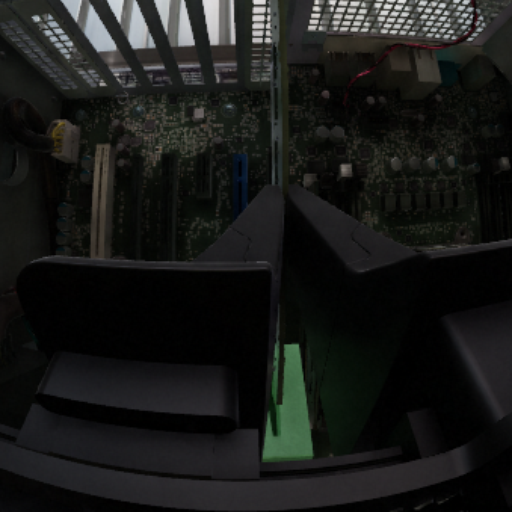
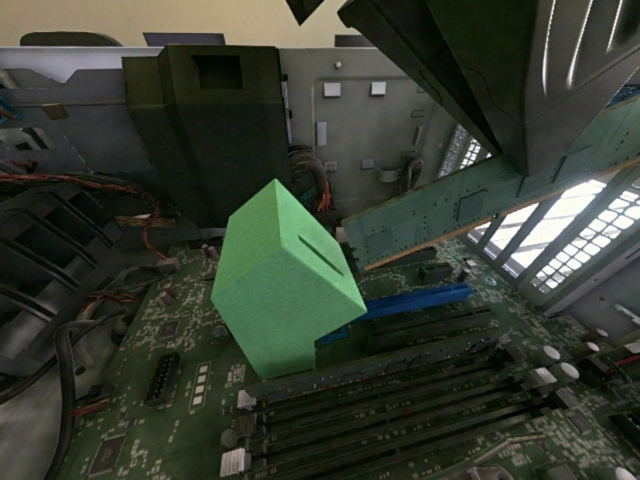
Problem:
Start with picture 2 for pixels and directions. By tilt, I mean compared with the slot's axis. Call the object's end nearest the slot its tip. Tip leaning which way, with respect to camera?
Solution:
Toward the camera.
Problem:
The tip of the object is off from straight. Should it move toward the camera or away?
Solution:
away
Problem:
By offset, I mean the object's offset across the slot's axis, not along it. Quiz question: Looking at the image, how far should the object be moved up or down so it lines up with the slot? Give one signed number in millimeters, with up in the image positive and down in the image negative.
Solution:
+3.1 mm
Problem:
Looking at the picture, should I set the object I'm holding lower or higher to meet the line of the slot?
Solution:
higher
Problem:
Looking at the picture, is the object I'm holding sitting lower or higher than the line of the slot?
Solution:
lower
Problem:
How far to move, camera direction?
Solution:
2.5 mm toward the camera.
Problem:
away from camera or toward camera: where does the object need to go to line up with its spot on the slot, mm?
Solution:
toward camera, 2.5 mm
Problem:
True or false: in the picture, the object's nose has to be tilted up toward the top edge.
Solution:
False
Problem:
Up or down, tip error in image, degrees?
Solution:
Up 11°
